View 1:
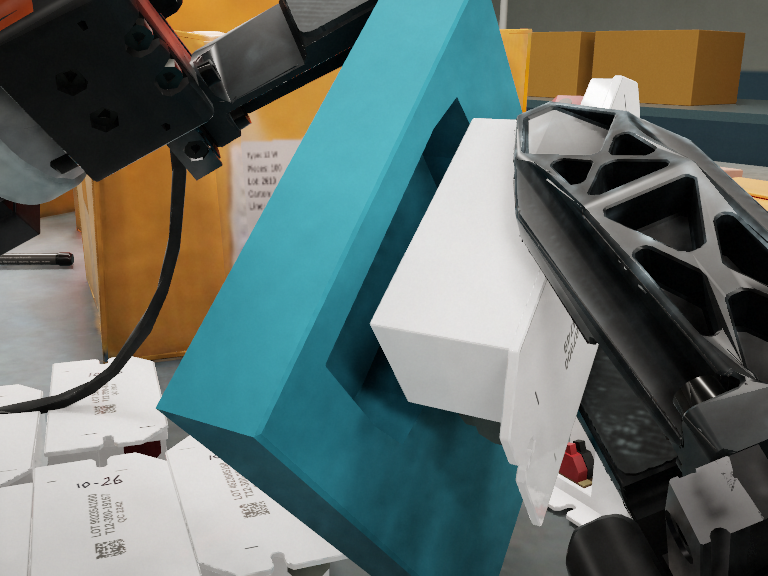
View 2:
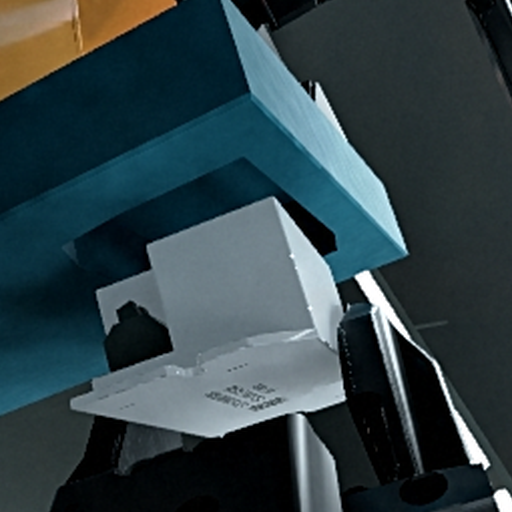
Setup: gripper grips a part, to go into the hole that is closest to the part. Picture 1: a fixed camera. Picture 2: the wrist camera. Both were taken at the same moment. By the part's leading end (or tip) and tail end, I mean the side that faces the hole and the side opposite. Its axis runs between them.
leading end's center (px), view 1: (460, 257)
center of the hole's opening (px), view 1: (430, 271)
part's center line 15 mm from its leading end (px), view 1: (533, 266)
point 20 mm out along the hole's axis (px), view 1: (528, 286)
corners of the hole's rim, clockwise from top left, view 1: (457, 76), (502, 206), (403, 460), (324, 365)
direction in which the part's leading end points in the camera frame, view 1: [-0.87, -0.13, 0.47]
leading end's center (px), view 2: (219, 276)
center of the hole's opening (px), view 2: (213, 249)
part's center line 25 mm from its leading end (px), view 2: (254, 393)
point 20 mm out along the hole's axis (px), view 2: (241, 343)
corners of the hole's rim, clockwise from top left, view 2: (39, 251), (243, 156), (352, 248), (193, 312)
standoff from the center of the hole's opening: 3.8 mm
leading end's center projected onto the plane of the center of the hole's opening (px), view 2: (214, 259)
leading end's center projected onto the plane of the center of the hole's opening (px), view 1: (443, 255)
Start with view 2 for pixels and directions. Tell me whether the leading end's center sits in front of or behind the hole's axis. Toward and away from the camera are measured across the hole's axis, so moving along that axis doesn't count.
behind
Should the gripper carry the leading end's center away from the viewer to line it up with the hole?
no
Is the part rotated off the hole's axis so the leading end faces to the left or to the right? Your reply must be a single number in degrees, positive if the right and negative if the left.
-1
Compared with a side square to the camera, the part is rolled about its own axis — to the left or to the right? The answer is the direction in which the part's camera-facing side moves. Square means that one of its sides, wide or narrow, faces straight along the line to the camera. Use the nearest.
left
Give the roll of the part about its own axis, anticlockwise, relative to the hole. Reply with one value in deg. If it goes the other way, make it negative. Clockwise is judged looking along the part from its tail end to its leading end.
-6
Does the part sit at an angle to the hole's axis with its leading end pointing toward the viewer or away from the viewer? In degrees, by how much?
toward, 1°
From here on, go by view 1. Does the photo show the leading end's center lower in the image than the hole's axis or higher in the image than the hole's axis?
higher
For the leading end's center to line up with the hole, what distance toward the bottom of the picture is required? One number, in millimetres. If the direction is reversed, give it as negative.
3.5
